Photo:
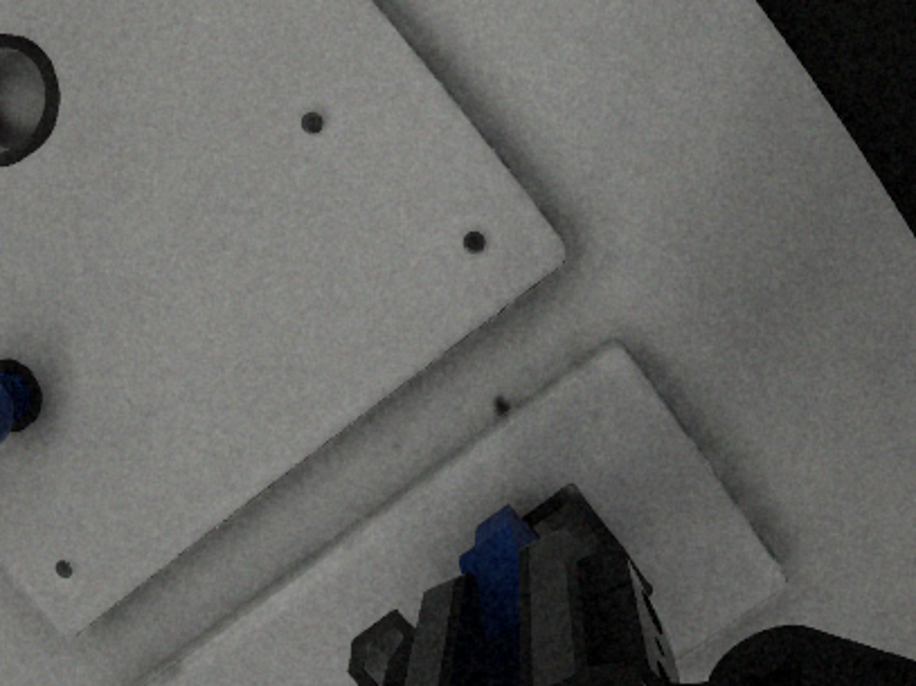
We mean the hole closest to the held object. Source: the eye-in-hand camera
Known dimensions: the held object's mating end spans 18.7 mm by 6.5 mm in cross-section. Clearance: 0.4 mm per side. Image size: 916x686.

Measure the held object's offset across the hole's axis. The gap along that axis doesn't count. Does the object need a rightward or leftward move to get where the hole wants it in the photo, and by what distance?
Rightward, 9 mm

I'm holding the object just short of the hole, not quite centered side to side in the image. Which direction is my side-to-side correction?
Rightward.

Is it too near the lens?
Yes

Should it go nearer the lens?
No

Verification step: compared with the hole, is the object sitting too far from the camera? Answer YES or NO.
NO

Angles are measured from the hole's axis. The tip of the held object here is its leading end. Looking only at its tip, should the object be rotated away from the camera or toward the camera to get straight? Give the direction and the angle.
Away from the camera, 6.5°

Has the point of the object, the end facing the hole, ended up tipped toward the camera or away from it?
Toward the camera

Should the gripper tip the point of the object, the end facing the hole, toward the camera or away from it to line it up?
Away from it
